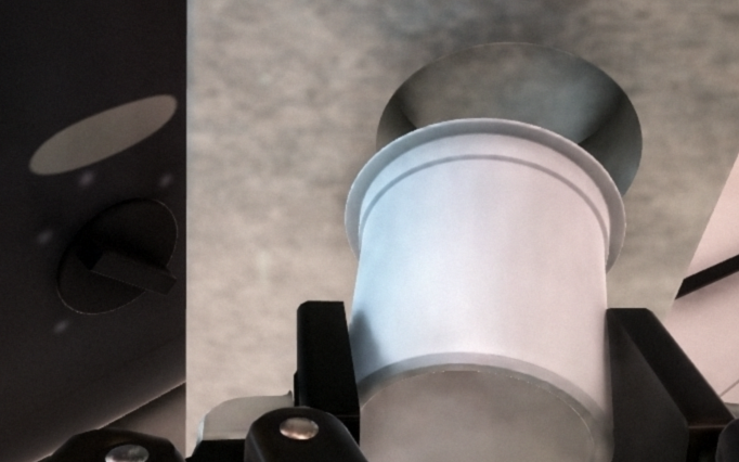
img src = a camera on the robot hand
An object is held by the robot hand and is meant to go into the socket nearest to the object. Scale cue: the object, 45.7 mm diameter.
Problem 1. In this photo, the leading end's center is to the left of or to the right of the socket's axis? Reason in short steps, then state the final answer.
Leading end at (482, 223), socket at (506, 151)
Gap along the axis ≈ 19.4 mm
Pushed straight in, it lands at (485, 149)
Its miss has a component of 20.8 px to the left
Scale that way ≈ 5.69 px/mm
Offset = 20.8 / 5.69 = 3.7 mm
Final answer: Left
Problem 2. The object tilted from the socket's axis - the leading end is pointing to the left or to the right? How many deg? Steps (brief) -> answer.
Leading end at (482, 223)
30 mm back along its center line: (475, 360)
If it were straight, that would be at (476, 360)
The difference has a component of 1.3 px to the left
At about 6.86 px/mm, that's 1.3 / 6.86 = 0.2 mm
Its back end leans asin(0.2 / 30) = 0° that way
Final answer: 0°
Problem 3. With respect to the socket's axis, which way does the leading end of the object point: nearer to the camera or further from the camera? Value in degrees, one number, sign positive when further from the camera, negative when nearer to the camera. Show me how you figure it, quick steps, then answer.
If it were straight, the object would be seen about 43° from end-on
It's seen about 43° from end-on
Its back end leans 43 - 43 = 0°
Final answer: 0
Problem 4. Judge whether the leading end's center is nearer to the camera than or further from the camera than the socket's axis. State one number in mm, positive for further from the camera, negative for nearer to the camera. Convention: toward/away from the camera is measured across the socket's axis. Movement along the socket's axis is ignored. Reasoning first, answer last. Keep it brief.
Leading end at (482, 223), socket at (506, 151)
Gap along the axis ≈ 19.4 mm
Pushed straight in, it lands at (485, 149)
Its miss has a component of 1.9 px nearer to the camera
Scale that way ≈ 4.37 px/mm
Offset = 1.9 / 4.37 = 0.4 mm
Final answer: -0.4
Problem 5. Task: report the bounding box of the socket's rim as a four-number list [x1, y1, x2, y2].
[376, 42, 642, 245]
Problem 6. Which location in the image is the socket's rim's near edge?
(510, 41)
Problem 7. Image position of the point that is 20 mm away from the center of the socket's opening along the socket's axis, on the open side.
(504, 228)
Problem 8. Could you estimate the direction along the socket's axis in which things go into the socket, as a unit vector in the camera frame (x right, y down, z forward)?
[0.15, -0.68, 0.72]
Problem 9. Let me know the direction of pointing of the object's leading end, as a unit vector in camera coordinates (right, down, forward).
[0.15, -0.68, 0.71]
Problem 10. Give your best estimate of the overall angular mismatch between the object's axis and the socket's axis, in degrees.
0
